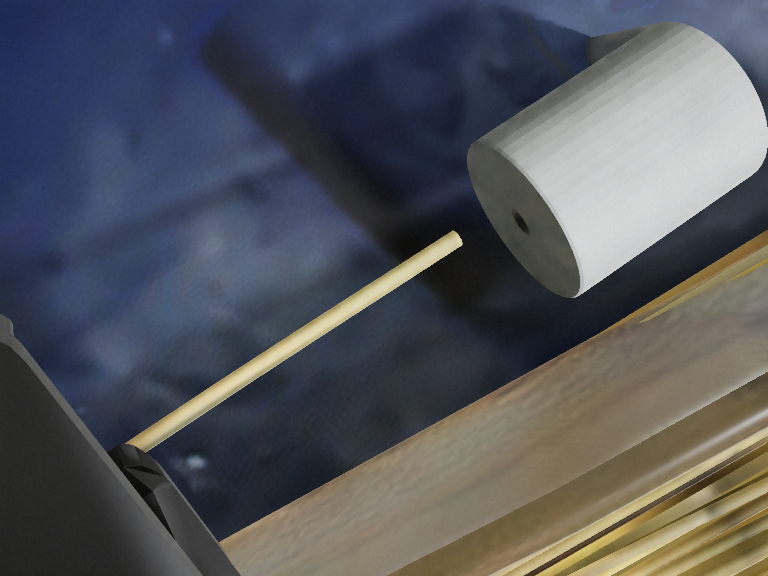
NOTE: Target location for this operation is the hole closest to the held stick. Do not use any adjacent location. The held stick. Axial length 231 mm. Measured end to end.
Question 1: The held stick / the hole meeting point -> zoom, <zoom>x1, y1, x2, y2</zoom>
<zoom>330, 170, 550, 390</zoom>
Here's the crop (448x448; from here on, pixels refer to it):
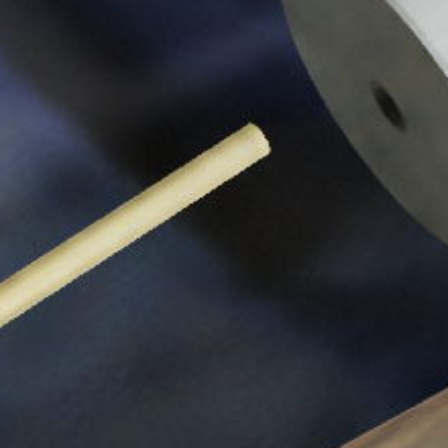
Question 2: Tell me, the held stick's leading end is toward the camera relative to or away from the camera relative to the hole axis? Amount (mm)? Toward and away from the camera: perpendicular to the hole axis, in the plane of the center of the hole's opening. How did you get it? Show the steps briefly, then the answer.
Leading end at [259, 138], hole at [388, 106]
Gap along the axis ≈ 12.6 mm
Pushed straight in, it lands at [353, 75]
Its miss has a component of 11.6 px away from the camera
Scale that way ≈ 2.86 px/mm
Offset = 11.6 / 2.86 = 4.1 mm
Final answer: away, 4.1 mm
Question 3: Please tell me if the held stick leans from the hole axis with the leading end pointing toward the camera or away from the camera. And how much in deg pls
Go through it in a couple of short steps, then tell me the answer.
Leading end at [259, 138]
20 mm back along its center line: [108, 238]
If it were straight, that would be at [107, 240]
The difference has a component of 1.8 px toward the camera
At about 1.14 px/mm, that's 1.8 / 1.14 = 1.6 mm
Its tail end leans asin(1.6 / 20) = 5° that way, so its leading end points away from the camera
Final answer: away, 5°
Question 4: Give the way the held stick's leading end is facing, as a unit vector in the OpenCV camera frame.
[0.82, -0.54, 0.20]
